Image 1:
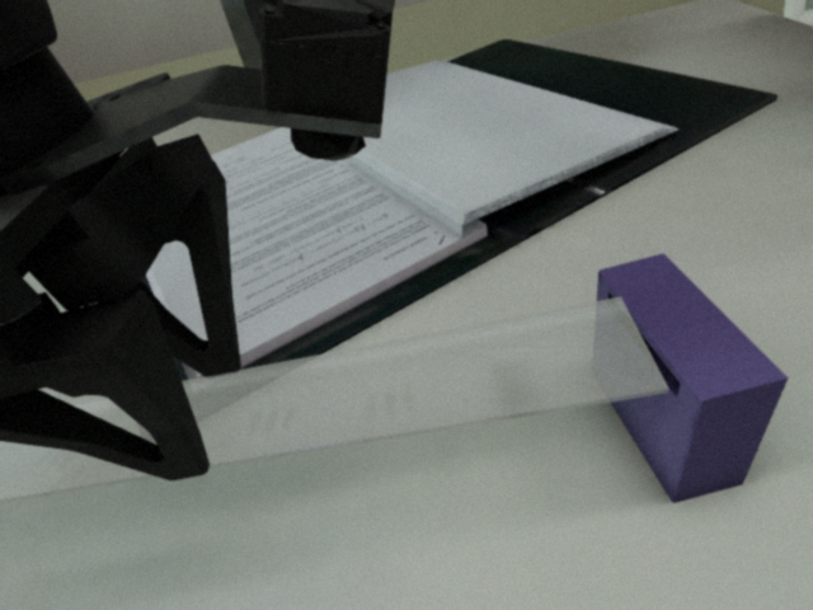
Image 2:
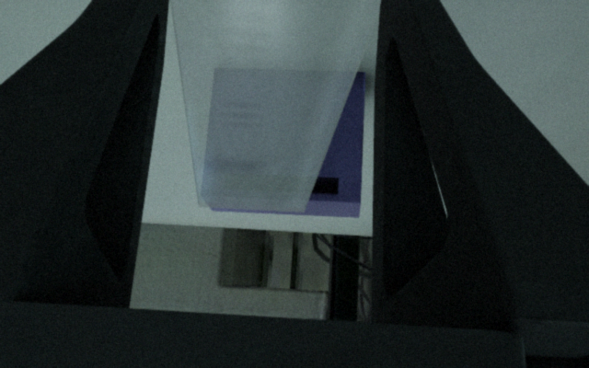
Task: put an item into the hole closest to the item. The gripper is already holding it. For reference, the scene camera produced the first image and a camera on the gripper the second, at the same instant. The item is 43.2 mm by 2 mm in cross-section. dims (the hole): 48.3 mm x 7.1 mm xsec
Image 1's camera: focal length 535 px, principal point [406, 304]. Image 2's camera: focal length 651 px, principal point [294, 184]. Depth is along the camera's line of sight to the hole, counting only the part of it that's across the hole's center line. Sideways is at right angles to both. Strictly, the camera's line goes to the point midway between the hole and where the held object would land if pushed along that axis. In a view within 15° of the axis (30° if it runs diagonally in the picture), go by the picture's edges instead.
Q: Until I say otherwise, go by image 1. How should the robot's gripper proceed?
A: Swing the item's rear end 4.7° down in the image and 9.0° towards the camera, pivoting on its leading end. Turn it 2.2° clockwise, as seen from its rear end. Shift the item 16.4 mm away from the camera. Then push it straight in.
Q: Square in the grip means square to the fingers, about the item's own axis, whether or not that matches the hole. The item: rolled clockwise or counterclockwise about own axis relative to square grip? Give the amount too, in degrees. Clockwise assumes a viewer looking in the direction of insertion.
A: 1.1° counterclockwise
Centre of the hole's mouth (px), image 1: [639, 340]
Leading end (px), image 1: [642, 340]
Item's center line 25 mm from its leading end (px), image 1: [563, 354]
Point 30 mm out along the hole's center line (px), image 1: [558, 361]
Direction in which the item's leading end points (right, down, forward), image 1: [0.97, -0.20, -0.15]
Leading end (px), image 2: [251, 207]
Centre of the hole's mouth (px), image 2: [281, 183]
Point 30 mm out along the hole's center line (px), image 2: [274, 161]
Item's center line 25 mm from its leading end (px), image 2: [254, 187]
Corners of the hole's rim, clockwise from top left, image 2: [225, 173], [338, 177], [337, 194], [224, 189]
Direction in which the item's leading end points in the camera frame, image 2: [-0.10, 0.33, 0.94]
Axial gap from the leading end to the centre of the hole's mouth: 6.2 mm
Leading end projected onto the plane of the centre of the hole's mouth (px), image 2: [253, 211]
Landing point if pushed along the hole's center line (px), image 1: [660, 335]
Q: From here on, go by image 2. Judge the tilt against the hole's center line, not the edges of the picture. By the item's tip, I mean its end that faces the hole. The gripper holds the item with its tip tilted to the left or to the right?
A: The tip is tilted to the left.
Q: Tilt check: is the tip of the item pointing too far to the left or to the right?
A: left
